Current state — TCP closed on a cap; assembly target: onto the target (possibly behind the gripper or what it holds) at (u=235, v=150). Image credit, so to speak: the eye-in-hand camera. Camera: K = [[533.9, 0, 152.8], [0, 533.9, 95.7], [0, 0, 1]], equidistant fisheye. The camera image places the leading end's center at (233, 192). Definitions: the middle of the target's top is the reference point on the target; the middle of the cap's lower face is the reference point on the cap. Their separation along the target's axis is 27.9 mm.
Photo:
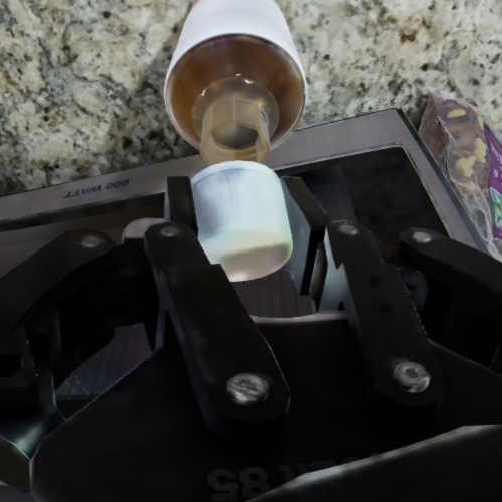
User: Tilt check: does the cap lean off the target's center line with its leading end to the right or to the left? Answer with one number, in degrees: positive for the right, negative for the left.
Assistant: -5
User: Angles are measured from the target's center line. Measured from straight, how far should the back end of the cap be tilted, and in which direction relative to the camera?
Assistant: 19°, toward the camera
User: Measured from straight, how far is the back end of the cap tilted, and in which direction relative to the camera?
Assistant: 19°, away from the camera
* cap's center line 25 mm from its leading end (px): (240, 260)
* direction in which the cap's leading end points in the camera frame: [0.01, -0.66, 0.75]
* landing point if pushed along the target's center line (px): (233, 150)
